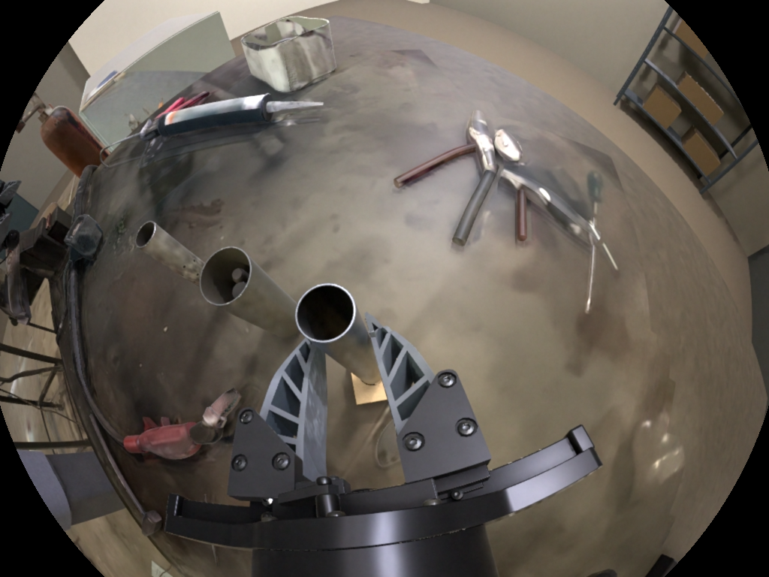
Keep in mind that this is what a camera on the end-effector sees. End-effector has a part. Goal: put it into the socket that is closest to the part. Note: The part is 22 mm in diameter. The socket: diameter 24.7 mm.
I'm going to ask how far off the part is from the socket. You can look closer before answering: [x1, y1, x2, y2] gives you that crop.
[330, 310, 430, 410]
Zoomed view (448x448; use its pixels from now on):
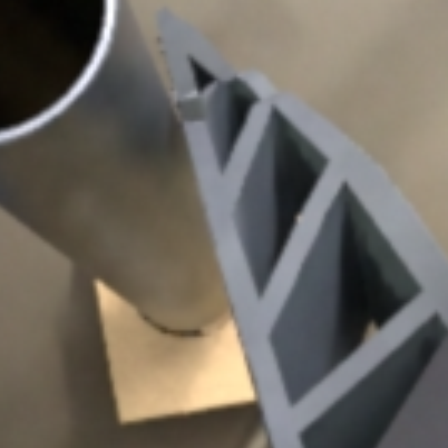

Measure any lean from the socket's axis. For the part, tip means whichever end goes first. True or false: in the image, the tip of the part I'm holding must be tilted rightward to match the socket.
False

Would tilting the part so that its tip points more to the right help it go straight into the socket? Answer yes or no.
no

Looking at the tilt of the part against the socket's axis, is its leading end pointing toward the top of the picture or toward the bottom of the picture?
Down
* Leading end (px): (185, 276)
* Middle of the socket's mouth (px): (187, 277)
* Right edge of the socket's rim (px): (248, 277)
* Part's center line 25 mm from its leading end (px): (170, 258)
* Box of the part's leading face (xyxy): [130, 221, 240, 331]
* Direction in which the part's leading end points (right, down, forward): [0.06, 0.42, 0.91]
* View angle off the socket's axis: 2.3°

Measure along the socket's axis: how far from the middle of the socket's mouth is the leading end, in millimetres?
Hard to tell from nearly end-on: roughly 0 to 22 mm. A look from the side would help.
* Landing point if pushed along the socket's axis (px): (186, 276)
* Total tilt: 7.3°
